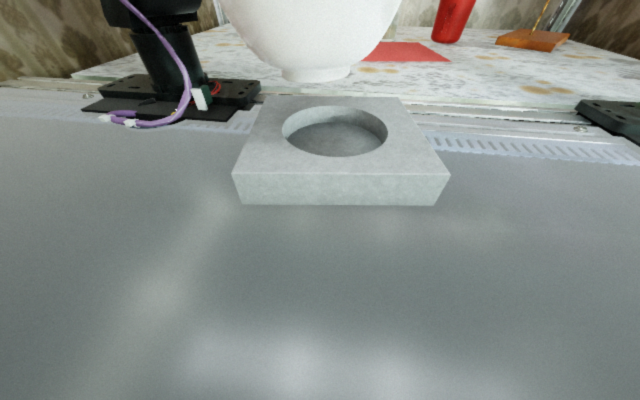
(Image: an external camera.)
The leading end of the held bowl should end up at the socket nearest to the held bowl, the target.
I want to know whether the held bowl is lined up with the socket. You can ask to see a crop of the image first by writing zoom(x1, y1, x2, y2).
zoom(190, 0, 470, 280)
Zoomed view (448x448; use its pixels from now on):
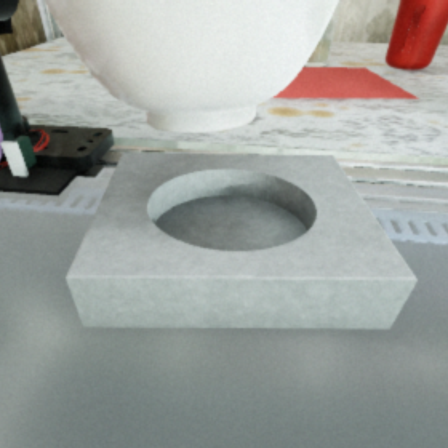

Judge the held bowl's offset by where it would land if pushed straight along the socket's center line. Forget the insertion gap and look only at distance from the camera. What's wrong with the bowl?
Too far from the camera.

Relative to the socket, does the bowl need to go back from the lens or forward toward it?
Forward toward the lens, 11.6 mm.

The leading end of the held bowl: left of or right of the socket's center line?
Left

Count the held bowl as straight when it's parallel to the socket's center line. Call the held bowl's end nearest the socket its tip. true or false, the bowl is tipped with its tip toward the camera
true

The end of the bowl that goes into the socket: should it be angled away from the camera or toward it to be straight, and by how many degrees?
Away from the camera, 3°

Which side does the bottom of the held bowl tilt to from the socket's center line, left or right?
Right

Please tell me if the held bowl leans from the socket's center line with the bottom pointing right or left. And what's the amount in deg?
3° right
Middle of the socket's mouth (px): (231, 203)
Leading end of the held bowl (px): (201, 118)
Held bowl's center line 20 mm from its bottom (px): (198, 65)
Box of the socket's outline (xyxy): [147, 169, 316, 251]
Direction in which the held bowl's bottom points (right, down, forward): [0.04, 0.74, 0.67]
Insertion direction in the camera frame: [-0.01, 0.70, 0.72]
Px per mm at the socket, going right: 1.9

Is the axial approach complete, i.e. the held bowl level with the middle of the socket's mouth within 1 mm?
No
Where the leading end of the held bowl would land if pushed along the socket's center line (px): (201, 192)
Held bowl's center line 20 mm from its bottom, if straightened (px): (200, 65)
